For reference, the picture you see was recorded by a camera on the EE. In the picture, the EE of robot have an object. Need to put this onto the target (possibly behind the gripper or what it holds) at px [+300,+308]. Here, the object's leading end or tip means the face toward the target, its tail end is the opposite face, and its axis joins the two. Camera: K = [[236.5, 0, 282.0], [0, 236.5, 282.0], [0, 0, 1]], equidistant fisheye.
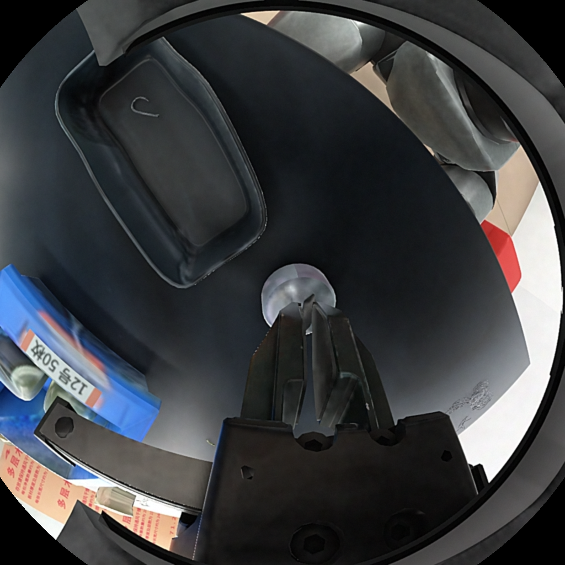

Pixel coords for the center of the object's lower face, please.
[307, 312]
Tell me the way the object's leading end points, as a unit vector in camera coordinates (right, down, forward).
[0.02, -0.13, 0.99]
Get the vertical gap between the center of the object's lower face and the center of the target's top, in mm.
5
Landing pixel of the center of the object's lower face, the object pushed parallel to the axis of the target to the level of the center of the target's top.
[305, 307]
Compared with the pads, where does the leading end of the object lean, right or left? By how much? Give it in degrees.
Unclear from this view: somewhere between 42 degrees left and 8 degrees right. A closer look or another angle would help.
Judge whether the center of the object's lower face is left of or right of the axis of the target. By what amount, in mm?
3 mm right
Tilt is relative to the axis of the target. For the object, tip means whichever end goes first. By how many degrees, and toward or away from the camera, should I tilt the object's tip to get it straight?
21 degrees, toward the camera.
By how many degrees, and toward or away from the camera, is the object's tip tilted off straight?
21 degrees, away from the camera.
